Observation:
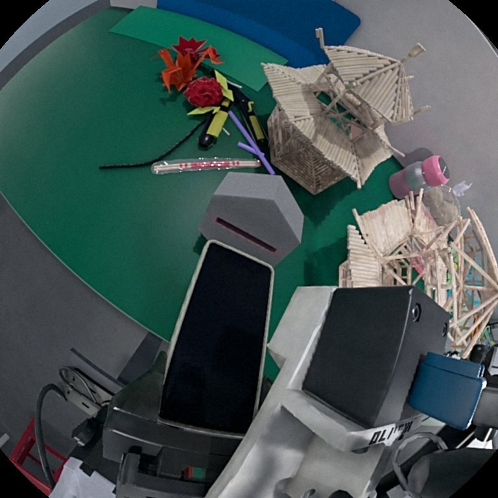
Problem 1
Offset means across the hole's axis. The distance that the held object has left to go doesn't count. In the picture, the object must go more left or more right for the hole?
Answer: More left

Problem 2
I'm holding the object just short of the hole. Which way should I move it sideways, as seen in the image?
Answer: Left.

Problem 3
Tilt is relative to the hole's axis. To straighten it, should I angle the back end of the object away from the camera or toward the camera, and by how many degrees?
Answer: Away from the camera, 2.9 degrees

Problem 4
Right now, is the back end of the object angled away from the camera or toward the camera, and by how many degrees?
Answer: Toward the camera, 2.9 degrees

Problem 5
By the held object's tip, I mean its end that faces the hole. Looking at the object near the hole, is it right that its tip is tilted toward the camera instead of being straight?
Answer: No

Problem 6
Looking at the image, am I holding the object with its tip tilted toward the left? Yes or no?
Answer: Yes

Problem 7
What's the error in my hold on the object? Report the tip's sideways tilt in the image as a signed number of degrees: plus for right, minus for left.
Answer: -5.6°

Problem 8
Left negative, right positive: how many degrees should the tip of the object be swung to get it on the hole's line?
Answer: 5.6°

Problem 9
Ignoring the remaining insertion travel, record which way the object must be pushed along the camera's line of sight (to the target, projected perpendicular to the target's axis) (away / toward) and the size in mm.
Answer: Away, 5 mm
